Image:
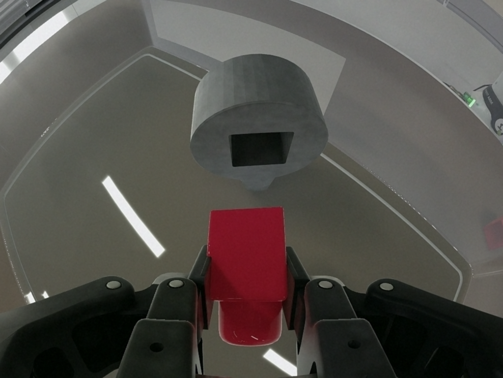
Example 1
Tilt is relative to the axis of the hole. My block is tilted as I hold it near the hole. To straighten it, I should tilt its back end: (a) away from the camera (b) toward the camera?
a
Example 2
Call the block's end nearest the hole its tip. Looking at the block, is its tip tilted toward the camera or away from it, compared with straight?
away
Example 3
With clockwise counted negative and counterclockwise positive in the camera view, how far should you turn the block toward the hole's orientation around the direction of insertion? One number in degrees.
-8°
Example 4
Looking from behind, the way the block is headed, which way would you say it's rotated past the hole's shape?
Counterclockwise.
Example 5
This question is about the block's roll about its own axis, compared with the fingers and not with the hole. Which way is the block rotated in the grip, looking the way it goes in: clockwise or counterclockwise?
counterclockwise
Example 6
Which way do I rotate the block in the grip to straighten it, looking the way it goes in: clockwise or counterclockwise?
clockwise
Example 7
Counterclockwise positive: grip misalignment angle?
+10°
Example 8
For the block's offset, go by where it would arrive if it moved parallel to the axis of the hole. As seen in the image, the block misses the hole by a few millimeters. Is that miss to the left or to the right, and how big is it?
To the left, 8.4 mm
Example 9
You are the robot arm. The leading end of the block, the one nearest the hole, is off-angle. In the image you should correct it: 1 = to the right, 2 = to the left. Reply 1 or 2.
2
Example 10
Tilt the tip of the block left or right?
Left
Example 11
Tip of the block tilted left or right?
Right
